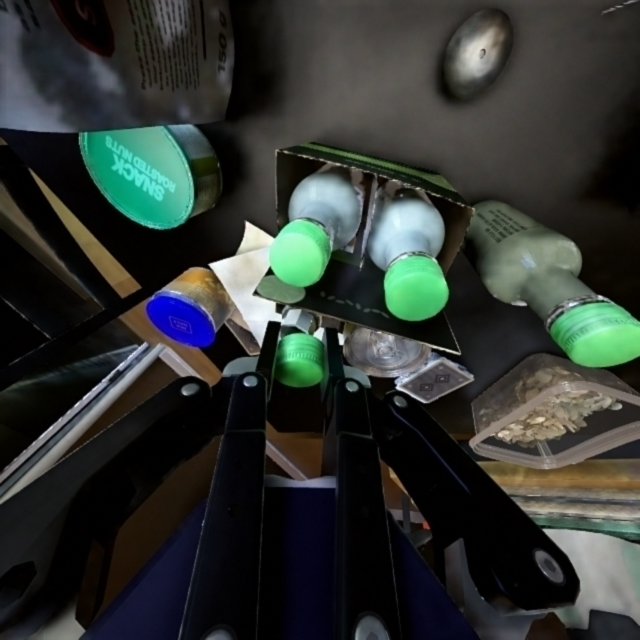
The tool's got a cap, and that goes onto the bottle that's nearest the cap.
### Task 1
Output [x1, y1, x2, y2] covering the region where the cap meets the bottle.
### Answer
[260, 300, 360, 400]
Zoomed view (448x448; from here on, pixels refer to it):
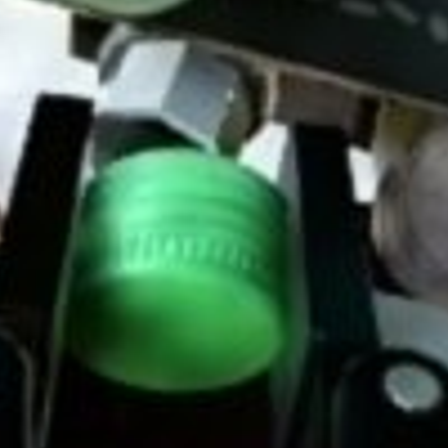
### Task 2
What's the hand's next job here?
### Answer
Tilt the cap's tail end 13° left, pivoting on its leading end. Shift the cap 0.0057 m left and 0.0036 m away from the camera. Then push it straight on.
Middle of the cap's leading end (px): (183, 212)
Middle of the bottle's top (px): (151, 166)
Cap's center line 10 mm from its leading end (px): (179, 282)
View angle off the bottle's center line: 47°
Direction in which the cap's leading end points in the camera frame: [-0.01, -0.71, 0.71]
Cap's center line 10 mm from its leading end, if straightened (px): (160, 276)
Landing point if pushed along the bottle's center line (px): (201, 164)
